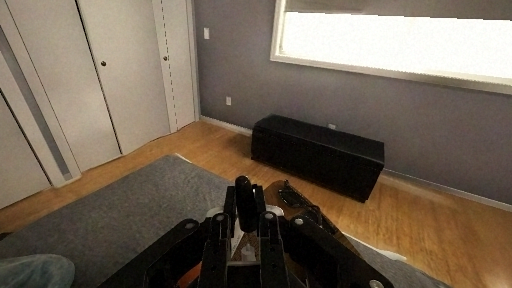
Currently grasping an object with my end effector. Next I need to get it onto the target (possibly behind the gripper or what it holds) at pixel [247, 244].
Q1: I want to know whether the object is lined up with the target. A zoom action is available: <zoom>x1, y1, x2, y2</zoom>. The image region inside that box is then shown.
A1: <zoom>210, 188, 310, 288</zoom>
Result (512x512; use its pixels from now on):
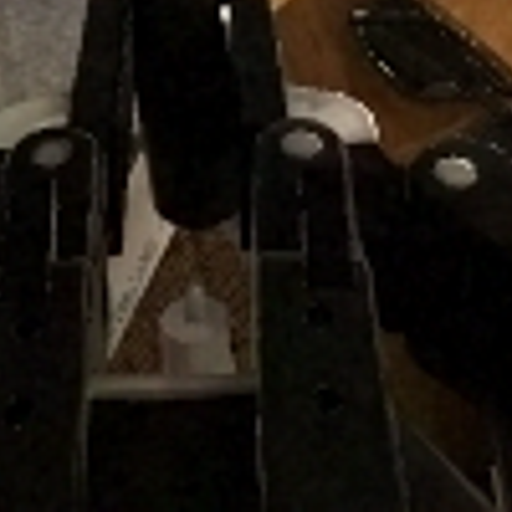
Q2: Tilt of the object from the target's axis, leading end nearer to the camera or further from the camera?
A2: Nearer
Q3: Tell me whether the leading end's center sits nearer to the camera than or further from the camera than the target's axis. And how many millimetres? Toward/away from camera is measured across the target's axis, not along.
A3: Nearer, 7.8 mm
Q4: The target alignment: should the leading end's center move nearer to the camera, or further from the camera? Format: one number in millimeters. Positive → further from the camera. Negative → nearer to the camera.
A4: 7.8
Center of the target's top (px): [193, 290]
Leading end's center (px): [202, 188]
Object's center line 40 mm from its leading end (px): [172, 9]
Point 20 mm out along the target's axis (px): [194, 225]
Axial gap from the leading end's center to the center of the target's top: 40.1 mm
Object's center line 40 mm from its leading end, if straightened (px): [205, 20]
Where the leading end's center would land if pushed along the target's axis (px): [199, 326]
